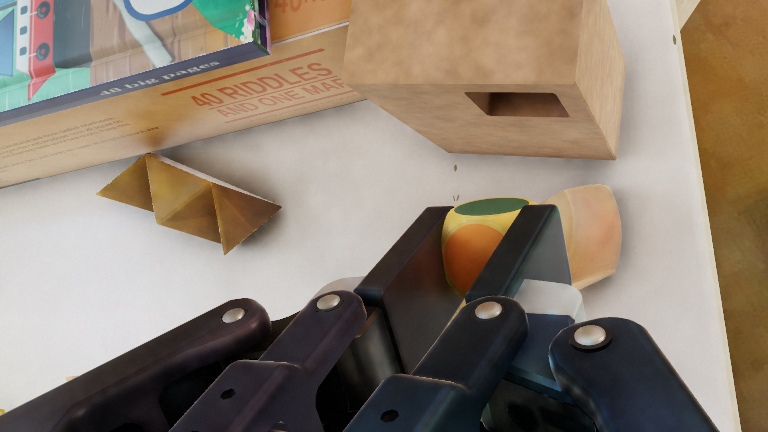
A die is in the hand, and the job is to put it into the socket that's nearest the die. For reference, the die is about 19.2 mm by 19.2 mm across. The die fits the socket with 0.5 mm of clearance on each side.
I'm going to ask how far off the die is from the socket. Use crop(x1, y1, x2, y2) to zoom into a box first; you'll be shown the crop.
crop(380, 0, 660, 280)
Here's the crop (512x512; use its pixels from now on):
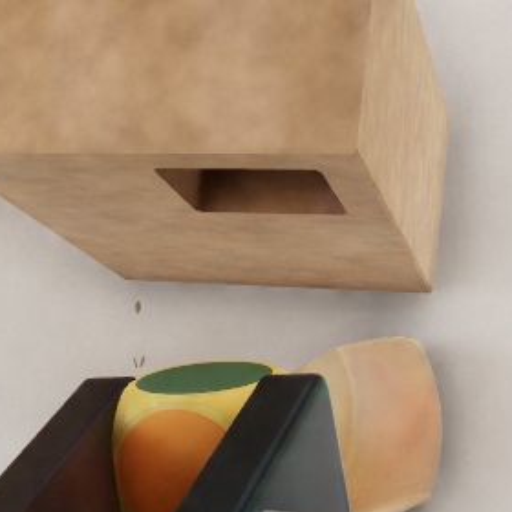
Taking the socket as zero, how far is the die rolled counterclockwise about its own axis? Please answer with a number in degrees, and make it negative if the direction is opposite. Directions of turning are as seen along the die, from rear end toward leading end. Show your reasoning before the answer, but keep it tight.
Across its leading end, its midline runs from (130, 377) to (280, 375)
Matched to the socket, that would run from (128, 379) to (282, 374)
So it's rolled about 5° counterclockwise
So: +5
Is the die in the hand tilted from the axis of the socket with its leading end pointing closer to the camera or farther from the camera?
closer
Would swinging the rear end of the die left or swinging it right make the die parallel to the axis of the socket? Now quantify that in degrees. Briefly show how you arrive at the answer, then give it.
Leading end at (203, 376)
10 mm back along its center line: (211, 456)
If it were straight, that would be at (193, 459)
The difference has a component of 17.1 px right
At about 8.36 px/mm, that's 17.1 / 8.36 = 2.0 mm
Its rear end leans asin(2.0 / 10) = 12° that way, so its leading end points left
So: 12° left
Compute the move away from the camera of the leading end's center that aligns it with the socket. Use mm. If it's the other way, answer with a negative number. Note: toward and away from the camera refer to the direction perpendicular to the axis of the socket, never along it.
+4.0
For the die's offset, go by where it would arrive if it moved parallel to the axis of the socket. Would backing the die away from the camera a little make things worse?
No
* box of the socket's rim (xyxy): [151, 168, 349, 215]
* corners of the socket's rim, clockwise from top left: (151, 168), (319, 169), (349, 215), (196, 211)
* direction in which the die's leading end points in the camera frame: [-0.13, -0.97, -0.22]
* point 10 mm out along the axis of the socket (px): (244, 270)
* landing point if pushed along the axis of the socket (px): (225, 181)
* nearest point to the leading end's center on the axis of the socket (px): (231, 384)
